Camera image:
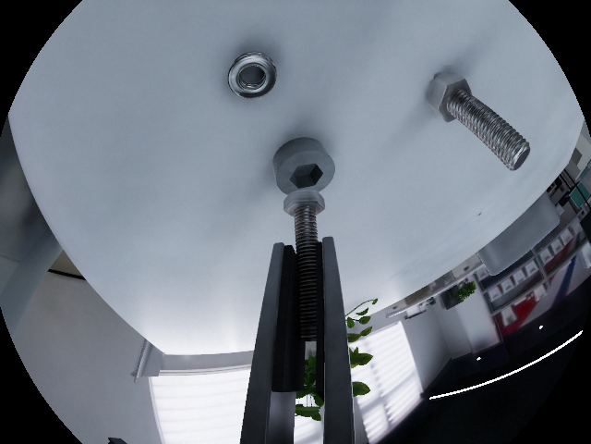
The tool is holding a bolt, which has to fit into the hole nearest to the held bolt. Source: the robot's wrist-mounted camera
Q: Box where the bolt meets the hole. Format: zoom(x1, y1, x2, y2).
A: zoom(150, 70, 440, 360)
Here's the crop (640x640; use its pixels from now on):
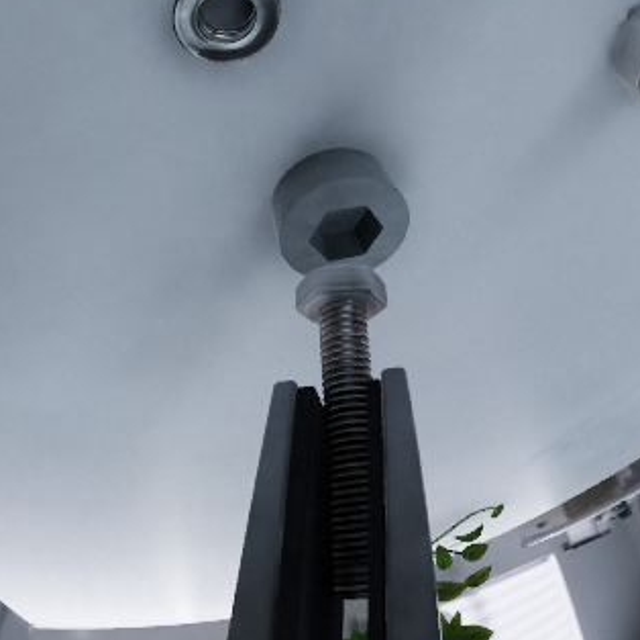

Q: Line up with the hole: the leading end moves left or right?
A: Right

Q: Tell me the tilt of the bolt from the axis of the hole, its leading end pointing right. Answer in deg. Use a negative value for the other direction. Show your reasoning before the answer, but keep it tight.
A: Leading end at (340, 284)
50 mm back along its center line: (357, 540)
If it were straight, that would be at (420, 525)
The difference has a component of 70.4 px left
At about 6.08 px/mm, that's 70.4 / 6.08 = 11.6 mm
Its tail end leans asin(11.6 / 50) = 13° that way, so its leading end points right
=> 13

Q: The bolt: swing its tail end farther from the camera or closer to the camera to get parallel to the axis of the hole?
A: Closer

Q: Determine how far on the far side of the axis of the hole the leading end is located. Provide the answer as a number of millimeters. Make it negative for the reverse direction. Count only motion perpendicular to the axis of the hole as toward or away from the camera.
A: -9.5
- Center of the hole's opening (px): (346, 234)
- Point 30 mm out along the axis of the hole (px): (383, 328)
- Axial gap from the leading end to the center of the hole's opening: 22.4 mm
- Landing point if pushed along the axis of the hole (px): (316, 215)
